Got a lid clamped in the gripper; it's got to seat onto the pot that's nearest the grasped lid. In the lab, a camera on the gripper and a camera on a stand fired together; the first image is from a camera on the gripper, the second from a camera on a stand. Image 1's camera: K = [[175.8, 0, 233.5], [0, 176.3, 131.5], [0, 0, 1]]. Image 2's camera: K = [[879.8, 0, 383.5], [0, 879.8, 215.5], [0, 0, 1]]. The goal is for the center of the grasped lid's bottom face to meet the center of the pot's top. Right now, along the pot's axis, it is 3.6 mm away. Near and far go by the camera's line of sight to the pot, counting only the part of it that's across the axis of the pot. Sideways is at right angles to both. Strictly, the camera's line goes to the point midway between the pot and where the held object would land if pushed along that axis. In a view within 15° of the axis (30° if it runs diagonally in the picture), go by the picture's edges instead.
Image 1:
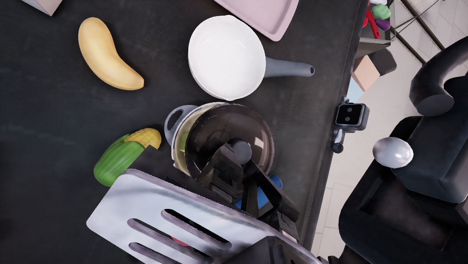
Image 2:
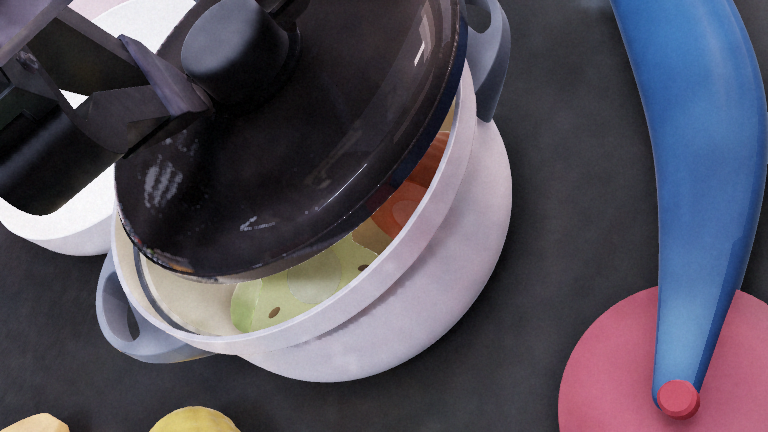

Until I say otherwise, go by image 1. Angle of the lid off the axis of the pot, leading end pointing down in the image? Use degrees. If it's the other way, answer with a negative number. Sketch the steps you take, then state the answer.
Leading end at (232, 150)
20 mm back along its center line: (238, 151)
If it were straight, that would be at (238, 152)
The difference has a component of 0.5 px up in the image
At about 0.89 px/mm, that's 0.5 / 0.89 = 0.6 mm
Its rear end leans asin(0.6 / 20) = 2° that way, so its leading end points down in the image
Final answer: +2
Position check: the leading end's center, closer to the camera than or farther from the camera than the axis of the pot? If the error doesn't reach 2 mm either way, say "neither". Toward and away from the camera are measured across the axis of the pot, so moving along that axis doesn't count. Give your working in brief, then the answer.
Image 1: leading end at (232, 150), pot at (221, 149)
Image 2: leading end at (284, 99), pot at (270, 144)
Let g be the gap along the axis, d the offset away from image 1's camera, and s the offset downward in image 1
s ≈ -3.4 mm
In image 1 it looks 12.7 mm out along the axis: 0.3 g + 0.95 d + 0.03 s = 12.7
In image 2 it looks 5.6 mm out along the axis: 0.77 g + 0.05 d - 0.64 s = 5.6
Solving: g = 3.6 mm, d = 12.3 mm
Final answer: farther
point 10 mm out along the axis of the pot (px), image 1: (223, 150)
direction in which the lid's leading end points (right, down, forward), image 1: [-0.35, 0.02, 0.94]
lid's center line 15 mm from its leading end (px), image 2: (251, 67)
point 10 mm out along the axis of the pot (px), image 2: (249, 125)
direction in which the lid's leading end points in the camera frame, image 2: [0.50, 0.47, 0.73]
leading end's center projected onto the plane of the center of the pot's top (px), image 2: (291, 106)
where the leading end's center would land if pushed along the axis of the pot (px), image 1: (231, 149)
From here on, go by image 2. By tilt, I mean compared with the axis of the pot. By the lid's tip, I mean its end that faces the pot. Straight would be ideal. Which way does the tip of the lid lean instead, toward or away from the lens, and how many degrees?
Toward the lens, 2°
